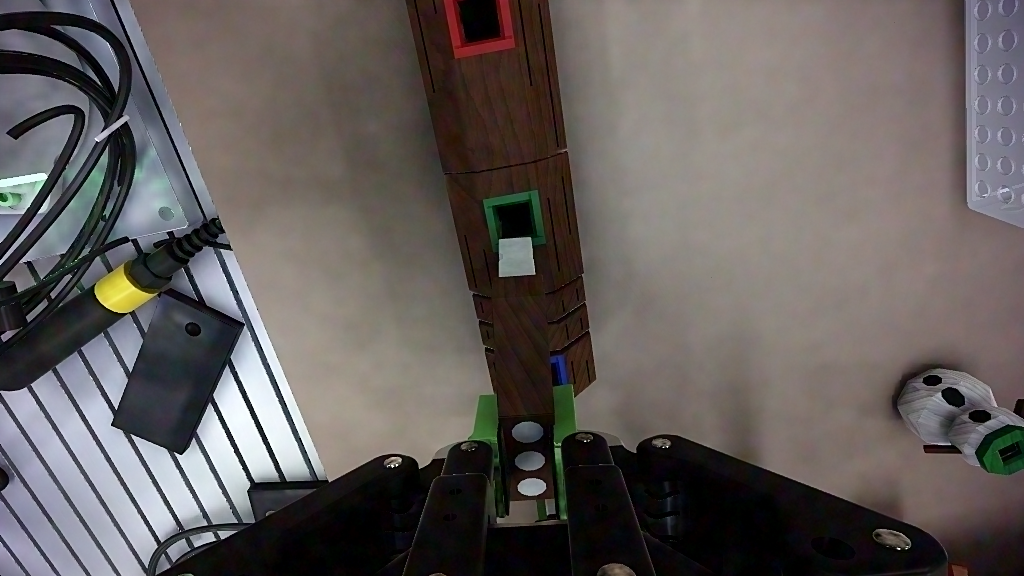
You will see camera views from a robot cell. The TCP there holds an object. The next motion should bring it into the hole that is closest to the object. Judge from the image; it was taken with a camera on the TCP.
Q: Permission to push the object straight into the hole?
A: No. Tilt the object's back end 13° up in the image, pivoting on its leading end. Roll it 6° counterclockwise, as seen from its back end. Shift the object 9.2 mm up in the image. Then push it straight in.
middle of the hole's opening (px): (514, 221)
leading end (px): (515, 247)
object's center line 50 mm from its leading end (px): (520, 329)
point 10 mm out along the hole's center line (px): (515, 228)
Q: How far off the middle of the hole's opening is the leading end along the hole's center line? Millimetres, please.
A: Can't tell exactly from nearly end-on: probably 0 to 14 mm. A look from the side would settle it.
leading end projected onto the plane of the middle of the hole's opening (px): (515, 245)
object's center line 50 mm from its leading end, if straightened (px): (519, 296)
